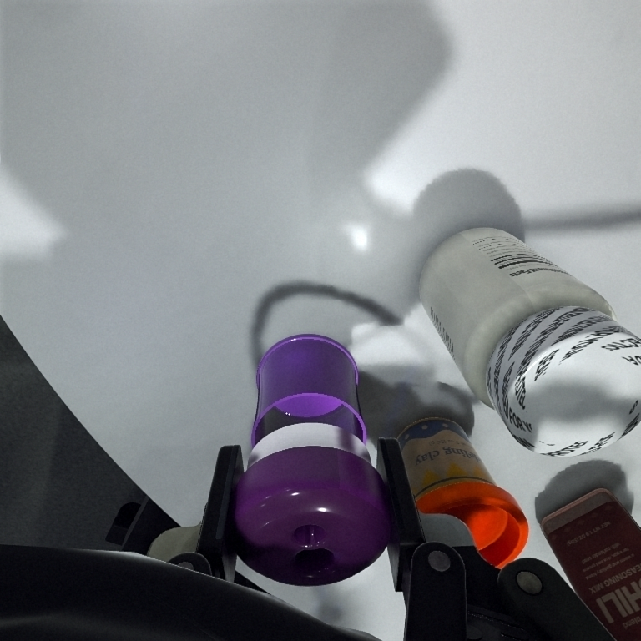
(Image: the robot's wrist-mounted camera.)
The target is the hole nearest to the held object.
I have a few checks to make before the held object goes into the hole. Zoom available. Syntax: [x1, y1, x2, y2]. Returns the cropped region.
[100, 290, 410, 600]
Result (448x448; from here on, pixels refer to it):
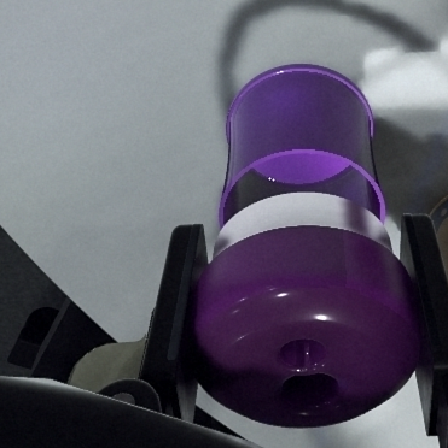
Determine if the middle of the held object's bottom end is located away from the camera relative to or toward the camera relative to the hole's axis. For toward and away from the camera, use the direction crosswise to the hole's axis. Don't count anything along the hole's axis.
Toward
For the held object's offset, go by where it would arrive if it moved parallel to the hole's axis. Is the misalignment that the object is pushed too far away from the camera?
No
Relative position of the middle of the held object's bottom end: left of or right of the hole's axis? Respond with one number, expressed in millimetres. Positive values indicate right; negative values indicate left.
-0.1
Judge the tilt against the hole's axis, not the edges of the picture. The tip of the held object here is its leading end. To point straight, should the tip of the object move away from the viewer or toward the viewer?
away
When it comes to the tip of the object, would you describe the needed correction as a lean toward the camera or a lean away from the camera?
Away
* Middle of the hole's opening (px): (302, 217)
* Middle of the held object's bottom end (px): (303, 257)
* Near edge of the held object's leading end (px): (301, 192)
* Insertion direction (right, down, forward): [-0.04, -0.45, 0.89]
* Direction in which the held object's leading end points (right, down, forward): [-0.04, -0.52, 0.85]
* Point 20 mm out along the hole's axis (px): (303, 276)
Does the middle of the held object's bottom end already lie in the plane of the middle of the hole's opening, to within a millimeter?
No
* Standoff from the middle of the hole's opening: 23.1 mm
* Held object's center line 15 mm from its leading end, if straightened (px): (304, 312)
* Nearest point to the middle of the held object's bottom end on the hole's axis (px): (304, 286)
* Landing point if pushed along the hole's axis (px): (301, 190)
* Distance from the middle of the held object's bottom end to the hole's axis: 8.9 mm
